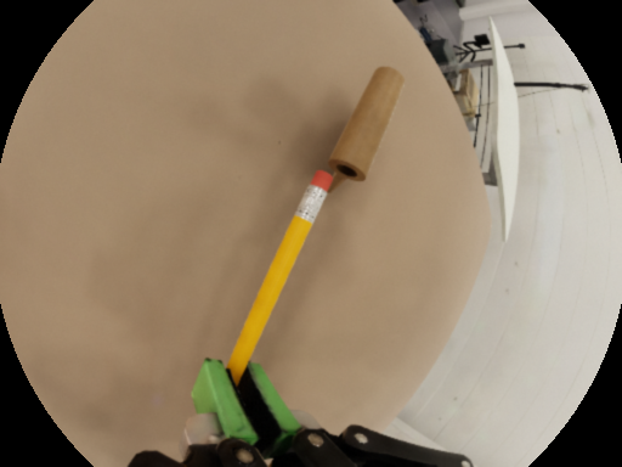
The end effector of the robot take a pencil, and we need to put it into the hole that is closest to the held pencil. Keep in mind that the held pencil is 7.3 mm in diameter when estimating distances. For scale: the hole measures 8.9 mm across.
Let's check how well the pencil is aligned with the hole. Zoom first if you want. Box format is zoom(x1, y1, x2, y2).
zoom(250, 120, 400, 270)
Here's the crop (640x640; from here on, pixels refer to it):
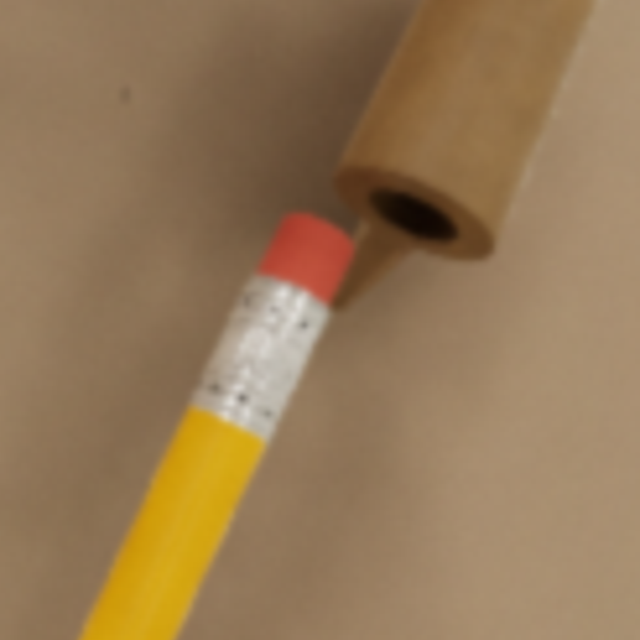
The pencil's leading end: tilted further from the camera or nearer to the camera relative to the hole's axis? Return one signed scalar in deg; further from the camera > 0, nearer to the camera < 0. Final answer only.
0
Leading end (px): x=320, y=230
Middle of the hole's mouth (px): x=413, y=216
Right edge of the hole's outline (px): x=457, y=238
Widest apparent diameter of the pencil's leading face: 78 px
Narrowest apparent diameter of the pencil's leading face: 25 px
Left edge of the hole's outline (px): x=368, y=194
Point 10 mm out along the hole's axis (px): x=368, y=312
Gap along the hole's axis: 6.3 mm
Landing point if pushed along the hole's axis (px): x=350, y=169
